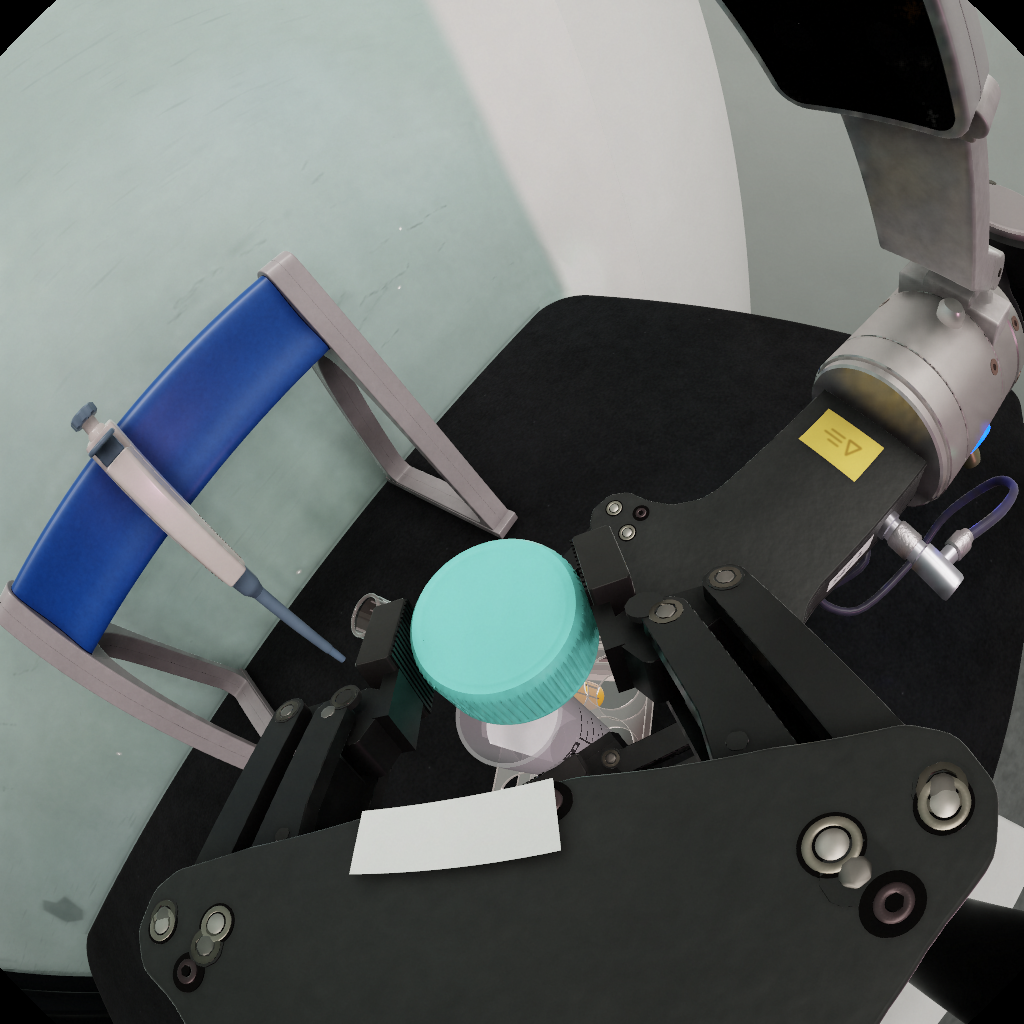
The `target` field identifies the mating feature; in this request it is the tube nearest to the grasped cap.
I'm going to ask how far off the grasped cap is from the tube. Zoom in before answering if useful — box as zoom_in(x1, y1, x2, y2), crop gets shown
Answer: zoom_in(320, 470, 710, 860)
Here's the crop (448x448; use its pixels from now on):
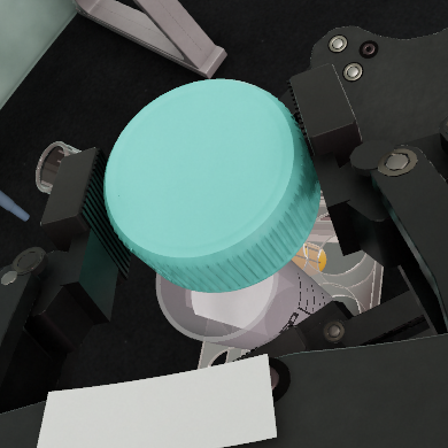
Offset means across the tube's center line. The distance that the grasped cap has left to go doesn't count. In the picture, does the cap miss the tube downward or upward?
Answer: It misses upward in the picture.
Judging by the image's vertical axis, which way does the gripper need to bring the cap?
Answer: Down
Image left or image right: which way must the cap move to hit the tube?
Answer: Image left
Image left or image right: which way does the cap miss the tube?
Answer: Image right
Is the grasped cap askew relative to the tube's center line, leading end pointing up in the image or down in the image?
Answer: Down
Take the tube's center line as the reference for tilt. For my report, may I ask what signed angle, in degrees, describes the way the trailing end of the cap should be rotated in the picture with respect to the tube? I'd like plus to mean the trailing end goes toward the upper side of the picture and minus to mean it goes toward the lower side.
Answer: -4°
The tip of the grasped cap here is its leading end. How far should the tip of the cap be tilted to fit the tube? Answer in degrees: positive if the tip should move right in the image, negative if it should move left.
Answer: +2°
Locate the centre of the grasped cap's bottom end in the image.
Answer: (222,198)
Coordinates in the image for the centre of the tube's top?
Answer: (214,277)
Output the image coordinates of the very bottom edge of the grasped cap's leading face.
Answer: (220,293)
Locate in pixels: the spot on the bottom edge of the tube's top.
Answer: (214,342)
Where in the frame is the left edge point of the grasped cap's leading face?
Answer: (133,206)
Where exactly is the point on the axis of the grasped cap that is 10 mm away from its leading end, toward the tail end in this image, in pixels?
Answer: (203,172)
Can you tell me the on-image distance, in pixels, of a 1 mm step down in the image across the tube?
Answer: 4.5
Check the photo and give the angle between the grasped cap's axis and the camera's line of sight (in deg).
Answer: 30°
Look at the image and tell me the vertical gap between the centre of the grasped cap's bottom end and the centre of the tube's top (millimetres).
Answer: 24.9 mm
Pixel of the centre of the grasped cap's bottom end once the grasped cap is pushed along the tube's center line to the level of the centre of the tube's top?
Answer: (263,236)
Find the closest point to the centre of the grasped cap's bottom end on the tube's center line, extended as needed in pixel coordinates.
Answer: (163,249)
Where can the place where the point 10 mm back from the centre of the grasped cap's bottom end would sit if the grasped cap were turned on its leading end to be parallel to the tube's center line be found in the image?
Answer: (200,177)
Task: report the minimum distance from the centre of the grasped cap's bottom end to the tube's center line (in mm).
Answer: 13.7 mm
